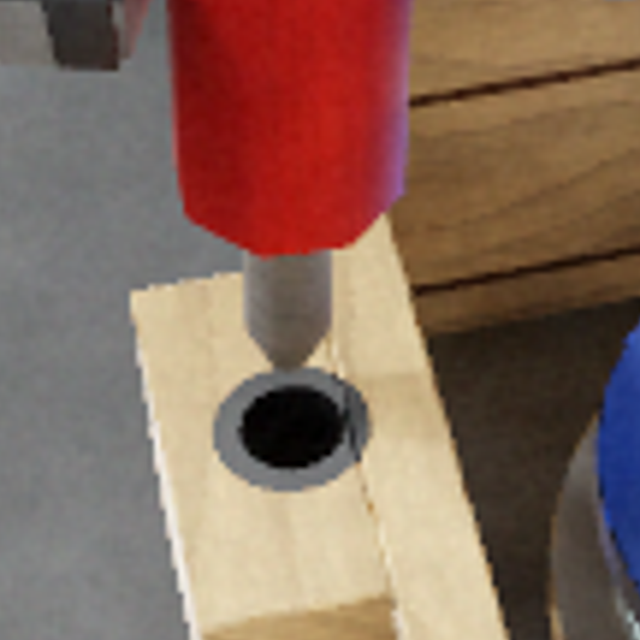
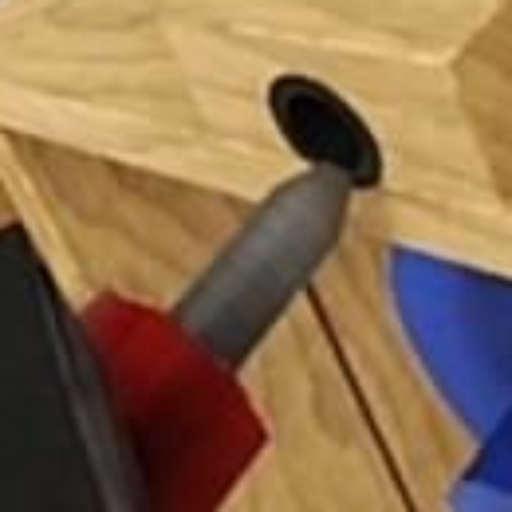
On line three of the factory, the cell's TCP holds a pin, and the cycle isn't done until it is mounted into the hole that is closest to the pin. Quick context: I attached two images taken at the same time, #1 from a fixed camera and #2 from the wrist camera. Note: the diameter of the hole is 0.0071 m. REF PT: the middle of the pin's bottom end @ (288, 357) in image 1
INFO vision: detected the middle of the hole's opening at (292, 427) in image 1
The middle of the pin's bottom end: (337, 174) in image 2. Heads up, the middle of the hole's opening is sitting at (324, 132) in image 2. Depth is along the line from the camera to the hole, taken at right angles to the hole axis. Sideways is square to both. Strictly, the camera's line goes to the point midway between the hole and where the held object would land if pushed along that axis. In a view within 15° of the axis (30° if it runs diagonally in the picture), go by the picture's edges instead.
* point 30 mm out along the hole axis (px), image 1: (260, 130)
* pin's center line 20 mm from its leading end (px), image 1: (288, 154)
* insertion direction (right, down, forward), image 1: [-0.03, 0.65, 0.76]
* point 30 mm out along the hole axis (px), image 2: (31, 434)
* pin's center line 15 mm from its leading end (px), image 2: (208, 334)
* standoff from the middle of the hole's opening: 0.31 cm
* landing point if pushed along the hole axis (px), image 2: (363, 147)
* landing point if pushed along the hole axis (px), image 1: (290, 385)

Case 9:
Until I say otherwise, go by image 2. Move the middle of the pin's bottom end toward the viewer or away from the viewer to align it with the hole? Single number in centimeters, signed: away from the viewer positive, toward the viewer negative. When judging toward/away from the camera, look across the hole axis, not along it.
0.24

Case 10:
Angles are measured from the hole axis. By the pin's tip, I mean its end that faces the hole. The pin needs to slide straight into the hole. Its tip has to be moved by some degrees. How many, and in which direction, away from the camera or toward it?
2 degrees, away from the camera.

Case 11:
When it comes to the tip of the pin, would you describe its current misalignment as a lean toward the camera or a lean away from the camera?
Toward

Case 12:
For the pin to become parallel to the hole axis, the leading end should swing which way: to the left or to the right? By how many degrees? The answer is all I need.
right, 4°

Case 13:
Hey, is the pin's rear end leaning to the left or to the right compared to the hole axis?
right

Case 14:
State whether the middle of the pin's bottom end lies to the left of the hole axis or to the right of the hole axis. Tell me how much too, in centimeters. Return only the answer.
right, 0.28 cm

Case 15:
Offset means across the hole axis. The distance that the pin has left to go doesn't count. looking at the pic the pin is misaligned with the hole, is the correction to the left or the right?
to the left

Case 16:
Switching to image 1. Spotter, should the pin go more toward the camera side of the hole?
Yes

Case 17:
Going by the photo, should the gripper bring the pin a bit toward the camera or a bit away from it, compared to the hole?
A bit toward the camera, 3.7 mm.
